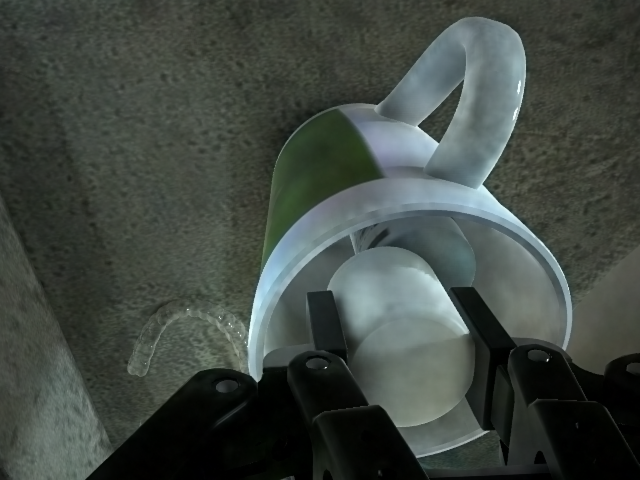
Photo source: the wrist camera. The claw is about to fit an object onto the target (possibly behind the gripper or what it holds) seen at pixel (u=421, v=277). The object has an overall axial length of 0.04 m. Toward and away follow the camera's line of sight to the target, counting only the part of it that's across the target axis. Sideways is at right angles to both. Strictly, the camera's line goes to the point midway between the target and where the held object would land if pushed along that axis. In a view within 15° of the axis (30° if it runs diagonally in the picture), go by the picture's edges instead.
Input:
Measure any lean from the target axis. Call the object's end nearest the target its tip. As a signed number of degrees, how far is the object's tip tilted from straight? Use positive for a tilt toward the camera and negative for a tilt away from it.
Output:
-11°

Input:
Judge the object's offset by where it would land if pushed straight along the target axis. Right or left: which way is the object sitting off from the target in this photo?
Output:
left

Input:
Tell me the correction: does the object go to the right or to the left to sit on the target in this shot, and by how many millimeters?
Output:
To the right, 13.3 millimeters
